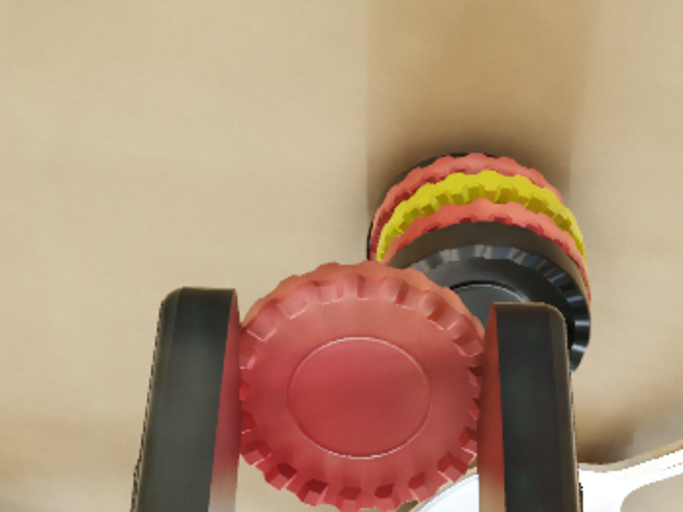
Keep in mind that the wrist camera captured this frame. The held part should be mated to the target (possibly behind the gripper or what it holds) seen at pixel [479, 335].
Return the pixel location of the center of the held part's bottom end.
(360, 380)
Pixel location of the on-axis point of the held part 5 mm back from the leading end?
(359, 403)
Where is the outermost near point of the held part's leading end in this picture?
(354, 257)
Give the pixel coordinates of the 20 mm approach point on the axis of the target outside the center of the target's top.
(485, 432)
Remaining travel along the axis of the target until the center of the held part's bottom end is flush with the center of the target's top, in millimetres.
26.2 mm
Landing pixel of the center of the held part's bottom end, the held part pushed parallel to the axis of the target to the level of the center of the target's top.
(368, 254)
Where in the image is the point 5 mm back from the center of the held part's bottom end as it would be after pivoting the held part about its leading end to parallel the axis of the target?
(358, 408)
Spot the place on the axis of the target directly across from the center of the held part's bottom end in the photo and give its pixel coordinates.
(487, 467)
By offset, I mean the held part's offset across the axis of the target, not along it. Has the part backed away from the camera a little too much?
No
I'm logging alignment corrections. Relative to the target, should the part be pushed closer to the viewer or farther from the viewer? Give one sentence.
It should be pushed farther from the viewer.
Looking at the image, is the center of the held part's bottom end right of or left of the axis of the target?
left
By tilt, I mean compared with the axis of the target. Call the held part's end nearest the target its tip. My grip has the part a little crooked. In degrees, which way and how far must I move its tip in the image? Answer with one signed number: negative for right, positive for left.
-2°
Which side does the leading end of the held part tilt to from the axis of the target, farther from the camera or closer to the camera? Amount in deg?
farther, 9°
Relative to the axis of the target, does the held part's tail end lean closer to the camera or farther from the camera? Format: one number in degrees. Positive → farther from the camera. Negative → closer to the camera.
-9
